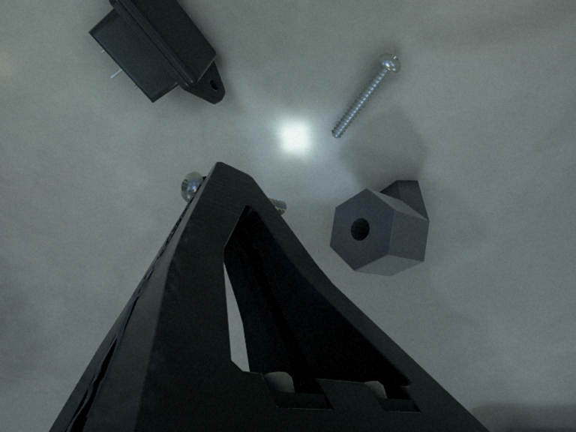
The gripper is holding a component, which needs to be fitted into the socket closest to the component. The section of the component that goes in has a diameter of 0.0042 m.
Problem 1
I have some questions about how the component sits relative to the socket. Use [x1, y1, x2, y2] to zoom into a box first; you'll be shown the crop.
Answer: [250, 120, 420, 290]
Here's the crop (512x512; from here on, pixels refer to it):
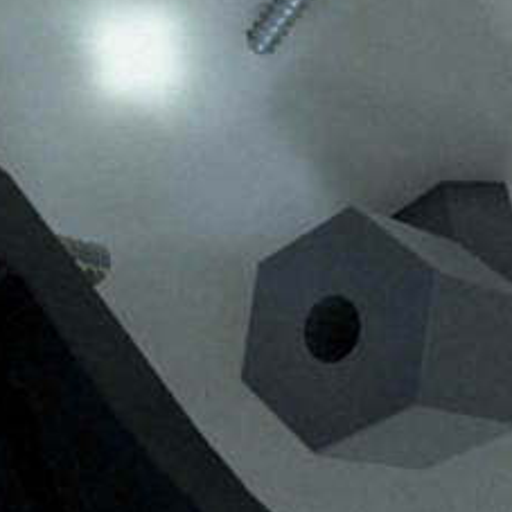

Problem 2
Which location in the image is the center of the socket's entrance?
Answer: (331, 328)

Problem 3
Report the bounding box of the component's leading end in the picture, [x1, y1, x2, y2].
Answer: [88, 245, 117, 286]

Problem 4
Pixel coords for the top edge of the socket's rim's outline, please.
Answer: (340, 294)

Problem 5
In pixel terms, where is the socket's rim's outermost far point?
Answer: (304, 322)

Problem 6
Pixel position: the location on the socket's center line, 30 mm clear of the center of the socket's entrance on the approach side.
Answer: (141, 281)

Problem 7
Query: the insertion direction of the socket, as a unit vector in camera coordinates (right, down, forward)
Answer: [0.71, 0.17, 0.68]

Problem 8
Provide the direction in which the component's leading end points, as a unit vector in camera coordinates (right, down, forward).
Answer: [0.71, 0.15, 0.68]

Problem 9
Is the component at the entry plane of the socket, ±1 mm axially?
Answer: no

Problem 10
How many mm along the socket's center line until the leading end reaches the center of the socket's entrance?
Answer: 28.0 mm

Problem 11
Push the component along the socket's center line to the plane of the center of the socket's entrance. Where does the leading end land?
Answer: (278, 310)

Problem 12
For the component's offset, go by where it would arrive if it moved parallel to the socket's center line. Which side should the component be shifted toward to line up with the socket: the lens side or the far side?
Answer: the lens side

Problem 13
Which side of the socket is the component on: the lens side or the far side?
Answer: the far side
